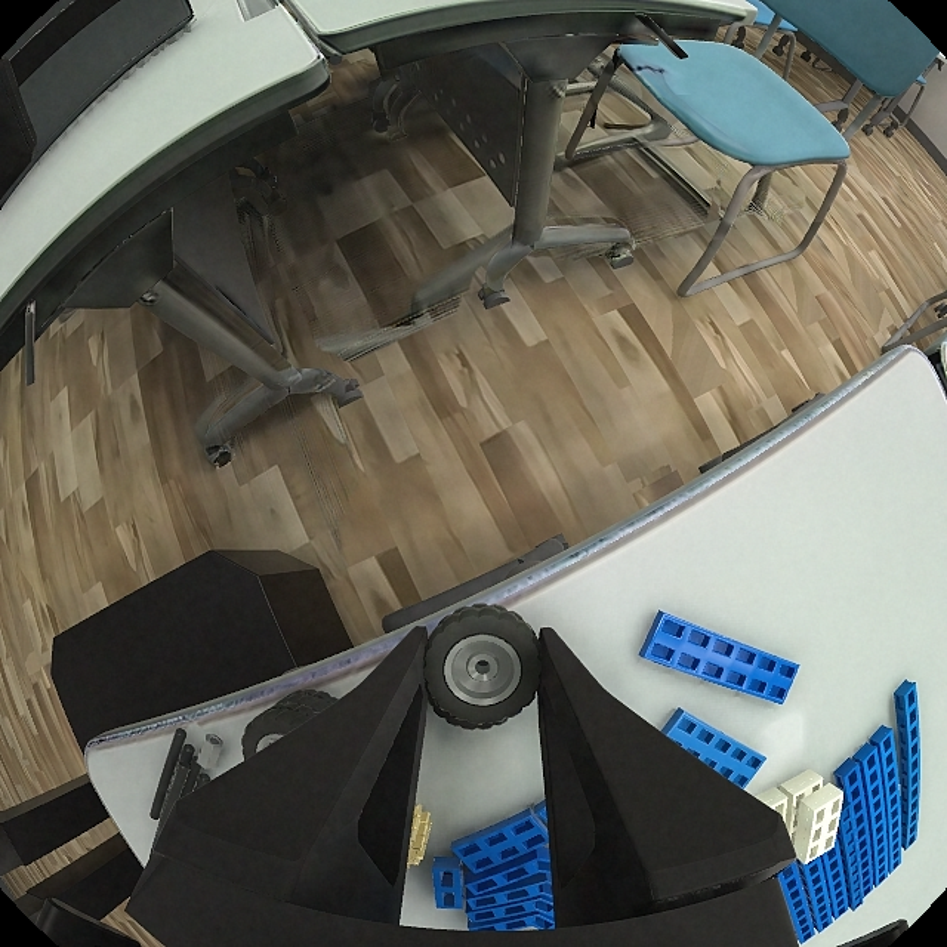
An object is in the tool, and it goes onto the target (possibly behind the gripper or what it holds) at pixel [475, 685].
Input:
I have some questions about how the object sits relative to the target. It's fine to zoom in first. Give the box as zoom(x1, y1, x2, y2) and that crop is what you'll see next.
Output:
zoom(360, 560, 620, 820)
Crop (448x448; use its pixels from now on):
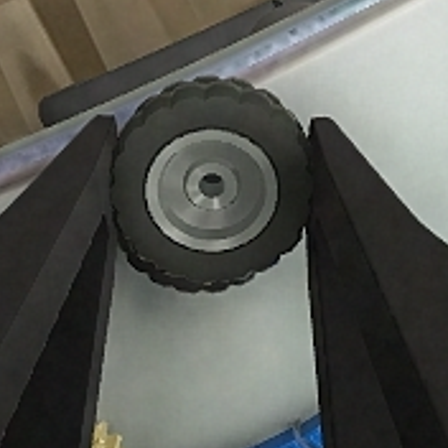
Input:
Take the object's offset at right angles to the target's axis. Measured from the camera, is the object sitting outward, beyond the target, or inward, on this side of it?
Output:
Inward
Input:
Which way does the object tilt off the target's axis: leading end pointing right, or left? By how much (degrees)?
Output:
1° left
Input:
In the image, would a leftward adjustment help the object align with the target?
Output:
Yes
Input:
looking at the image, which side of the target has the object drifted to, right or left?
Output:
right
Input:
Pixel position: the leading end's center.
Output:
[213, 165]
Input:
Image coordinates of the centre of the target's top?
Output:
[198, 217]
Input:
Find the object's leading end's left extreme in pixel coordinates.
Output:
[118, 153]
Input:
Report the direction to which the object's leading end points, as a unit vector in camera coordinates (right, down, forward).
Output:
[0.04, 0.14, 0.99]
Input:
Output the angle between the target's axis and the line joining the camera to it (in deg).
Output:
19
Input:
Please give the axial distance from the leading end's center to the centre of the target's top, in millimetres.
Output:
2.3
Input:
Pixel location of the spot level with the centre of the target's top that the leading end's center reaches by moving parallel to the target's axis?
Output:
[213, 162]
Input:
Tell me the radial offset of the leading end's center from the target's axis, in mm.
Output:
9.8
